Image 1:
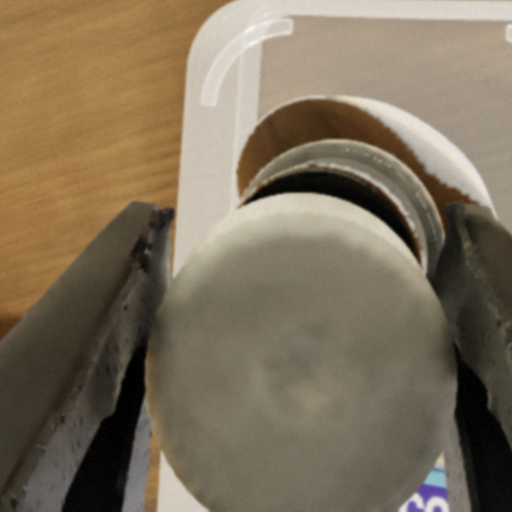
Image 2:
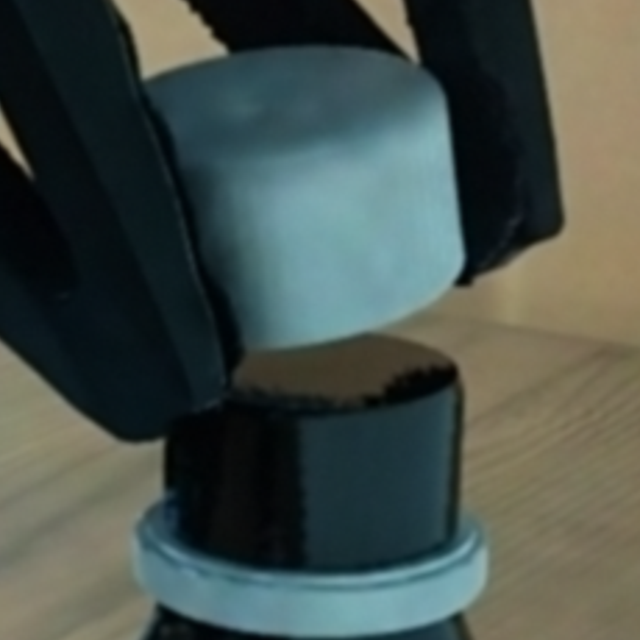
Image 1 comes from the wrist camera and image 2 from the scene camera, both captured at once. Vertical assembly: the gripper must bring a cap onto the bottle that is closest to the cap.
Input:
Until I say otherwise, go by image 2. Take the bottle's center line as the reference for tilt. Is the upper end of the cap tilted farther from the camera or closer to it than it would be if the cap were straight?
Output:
closer

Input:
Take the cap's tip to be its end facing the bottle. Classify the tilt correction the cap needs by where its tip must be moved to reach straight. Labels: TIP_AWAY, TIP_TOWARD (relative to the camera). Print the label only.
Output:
TIP_TOWARD

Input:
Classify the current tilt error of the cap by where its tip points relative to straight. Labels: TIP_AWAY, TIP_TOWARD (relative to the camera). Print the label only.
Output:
TIP_AWAY

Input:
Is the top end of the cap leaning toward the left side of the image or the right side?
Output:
Left side

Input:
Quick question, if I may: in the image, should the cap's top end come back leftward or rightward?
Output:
It should come back 7.9° rightward.

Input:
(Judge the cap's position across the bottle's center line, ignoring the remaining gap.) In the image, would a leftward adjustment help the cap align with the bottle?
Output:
No

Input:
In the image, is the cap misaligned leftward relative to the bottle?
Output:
Yes

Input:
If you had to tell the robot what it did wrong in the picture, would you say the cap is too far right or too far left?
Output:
I'd say it's too far left.

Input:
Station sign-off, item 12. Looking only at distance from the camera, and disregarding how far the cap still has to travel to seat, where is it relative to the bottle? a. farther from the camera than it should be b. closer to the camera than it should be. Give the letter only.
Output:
a

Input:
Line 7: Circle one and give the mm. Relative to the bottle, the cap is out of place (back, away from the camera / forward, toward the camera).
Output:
Back, away from the camera, 4 mm

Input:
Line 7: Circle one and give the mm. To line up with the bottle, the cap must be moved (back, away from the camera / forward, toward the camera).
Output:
Forward, toward the camera, 4 mm
